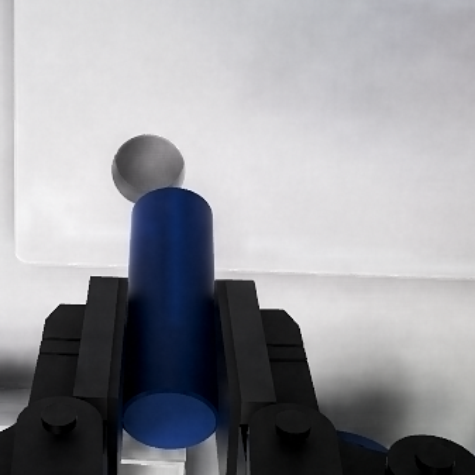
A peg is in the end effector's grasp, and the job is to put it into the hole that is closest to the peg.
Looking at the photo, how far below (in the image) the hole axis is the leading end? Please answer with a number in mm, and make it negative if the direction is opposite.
0

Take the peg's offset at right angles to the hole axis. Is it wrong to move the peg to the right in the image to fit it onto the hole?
Yes

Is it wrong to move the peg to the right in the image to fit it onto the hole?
Yes

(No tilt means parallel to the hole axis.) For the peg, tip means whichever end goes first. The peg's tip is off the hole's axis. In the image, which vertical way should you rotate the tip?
Down

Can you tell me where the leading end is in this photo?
(171, 216)

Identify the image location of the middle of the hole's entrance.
(148, 170)

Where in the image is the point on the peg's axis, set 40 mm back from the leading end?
(169, 377)

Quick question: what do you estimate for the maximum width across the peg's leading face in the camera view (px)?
82 px

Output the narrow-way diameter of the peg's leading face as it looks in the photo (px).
59 px

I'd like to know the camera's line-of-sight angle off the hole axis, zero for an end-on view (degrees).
13 degrees

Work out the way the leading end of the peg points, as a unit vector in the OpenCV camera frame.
[0.06, -0.65, 0.76]

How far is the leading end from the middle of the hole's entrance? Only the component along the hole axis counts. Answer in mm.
Can't tell exactly from nearly end-on: probably 20 to 46 mm. A side view would help.

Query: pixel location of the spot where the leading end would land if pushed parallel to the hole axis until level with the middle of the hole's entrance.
(172, 172)

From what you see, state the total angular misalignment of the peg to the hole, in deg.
27 degrees
